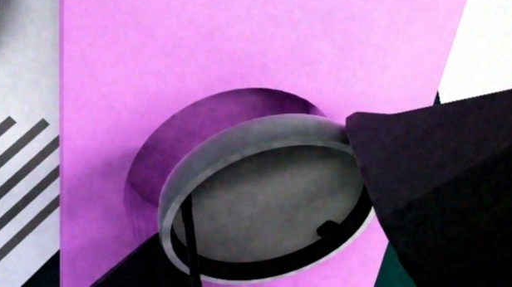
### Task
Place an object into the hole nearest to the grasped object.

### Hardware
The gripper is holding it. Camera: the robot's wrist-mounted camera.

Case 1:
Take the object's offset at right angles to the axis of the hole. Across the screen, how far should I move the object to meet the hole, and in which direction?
5 mm to the left
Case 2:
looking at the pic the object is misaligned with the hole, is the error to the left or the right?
to the right
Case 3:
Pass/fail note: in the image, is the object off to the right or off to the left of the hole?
Off to the right
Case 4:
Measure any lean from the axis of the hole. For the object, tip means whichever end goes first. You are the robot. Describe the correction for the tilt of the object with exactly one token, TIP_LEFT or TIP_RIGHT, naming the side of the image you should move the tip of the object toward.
TIP_LEFT
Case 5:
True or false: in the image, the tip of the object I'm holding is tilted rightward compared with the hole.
True
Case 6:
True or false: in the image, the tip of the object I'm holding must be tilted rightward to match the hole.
False
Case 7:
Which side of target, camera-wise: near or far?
Near.
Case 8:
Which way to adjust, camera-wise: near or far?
Far.
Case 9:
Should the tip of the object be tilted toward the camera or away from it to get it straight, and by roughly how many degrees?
Away from the camera, 12°
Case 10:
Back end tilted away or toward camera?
away
